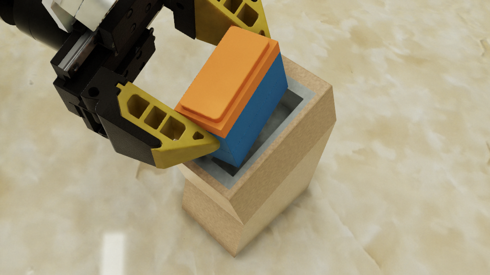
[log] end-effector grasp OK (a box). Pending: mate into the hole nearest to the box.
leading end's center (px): (242, 117)
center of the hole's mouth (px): (248, 122)
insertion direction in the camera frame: [0.20, 0.46, 0.87]
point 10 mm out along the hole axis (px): (245, 114)
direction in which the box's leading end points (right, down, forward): [0.19, 0.46, 0.87]
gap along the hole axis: 4 mm
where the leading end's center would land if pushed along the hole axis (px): (244, 120)
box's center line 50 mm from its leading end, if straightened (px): (224, 73)
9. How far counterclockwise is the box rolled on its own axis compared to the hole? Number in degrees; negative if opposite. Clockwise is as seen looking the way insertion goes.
12
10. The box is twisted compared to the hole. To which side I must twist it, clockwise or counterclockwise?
Clockwise
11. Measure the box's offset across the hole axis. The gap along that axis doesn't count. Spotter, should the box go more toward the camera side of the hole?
Yes
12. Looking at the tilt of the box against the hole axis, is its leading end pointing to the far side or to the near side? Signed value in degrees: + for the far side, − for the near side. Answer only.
0
